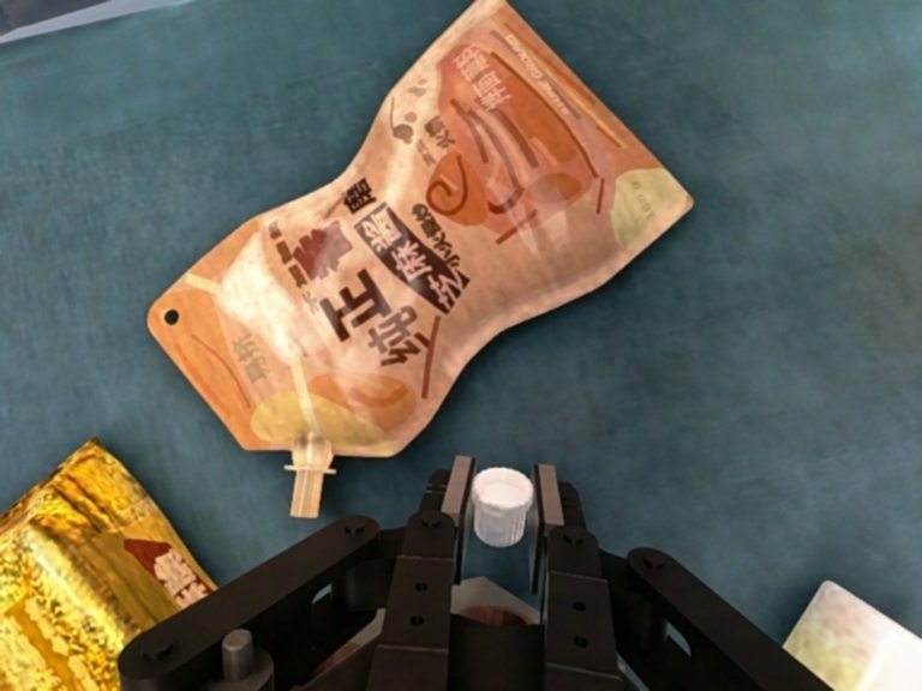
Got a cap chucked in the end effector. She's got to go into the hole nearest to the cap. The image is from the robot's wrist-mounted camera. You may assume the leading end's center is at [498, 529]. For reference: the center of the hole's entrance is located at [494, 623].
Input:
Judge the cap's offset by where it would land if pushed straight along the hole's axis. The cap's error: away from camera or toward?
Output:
Away from the camera.

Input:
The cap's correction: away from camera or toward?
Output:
Toward the camera.

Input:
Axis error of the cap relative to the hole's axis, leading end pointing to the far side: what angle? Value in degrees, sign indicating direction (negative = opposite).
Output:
27
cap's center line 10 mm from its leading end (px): [500, 505]
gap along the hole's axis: 28.2 mm
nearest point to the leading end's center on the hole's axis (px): [500, 532]
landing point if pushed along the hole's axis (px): [493, 618]
